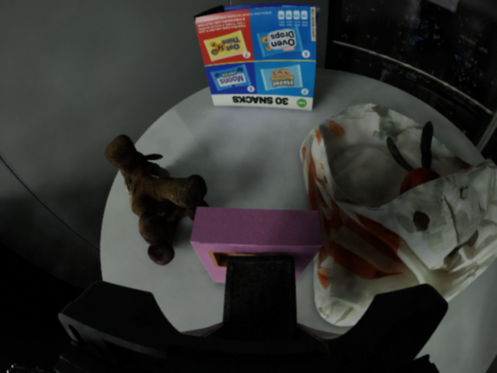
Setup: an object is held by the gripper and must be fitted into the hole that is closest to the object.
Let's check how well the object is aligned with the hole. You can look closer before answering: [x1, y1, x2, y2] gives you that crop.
[180, 173, 380, 373]
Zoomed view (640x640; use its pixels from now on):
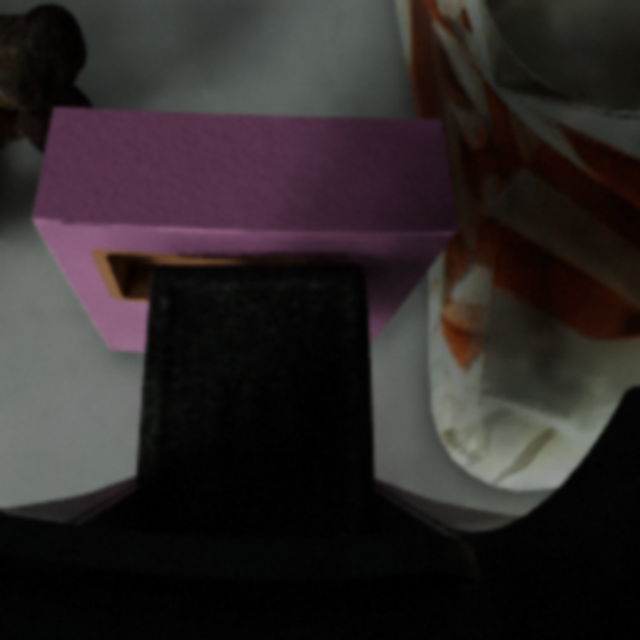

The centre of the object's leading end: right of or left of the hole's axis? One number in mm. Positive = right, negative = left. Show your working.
Leading end at (260, 284), hole at (213, 283)
Gap along the axis ≈ 3.3 mm
Pushed straight in, it lands at (260, 271)
Its miss has a component of 46.4 px right
Scale that way ≈ 4.04 px/mm
Offset = 46.4 / 4.04 = 11.5 mm
Answer: 11.5

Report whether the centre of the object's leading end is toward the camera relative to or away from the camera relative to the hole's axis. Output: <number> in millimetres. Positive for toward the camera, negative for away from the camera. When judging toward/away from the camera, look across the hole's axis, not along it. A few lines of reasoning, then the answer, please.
Leading end at (260, 284), hole at (213, 283)
Gap along the axis ≈ 3.3 mm
Pushed straight in, it lands at (260, 271)
Its miss has a component of 13.5 px toward the camera
Scale that way ≈ 1.32 px/mm
Offset = 13.5 / 1.32 = 10.2 mm
Answer: 10.2

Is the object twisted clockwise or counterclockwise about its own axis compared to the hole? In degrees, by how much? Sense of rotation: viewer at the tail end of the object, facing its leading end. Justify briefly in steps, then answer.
Across its leading end, its midline runs from (162, 283) to (358, 281)
Matched to the hole, that would run from (161, 280) to (357, 284)
So it's rolled about 5° counterclockwise
Answer: 5 degrees counterclockwise

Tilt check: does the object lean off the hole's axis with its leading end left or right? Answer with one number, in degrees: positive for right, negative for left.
-1
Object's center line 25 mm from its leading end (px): (258, 385)
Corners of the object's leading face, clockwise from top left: (151, 261), (365, 259), (352, 300), (171, 302)
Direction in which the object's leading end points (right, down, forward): [0.03, -0.78, 0.62]
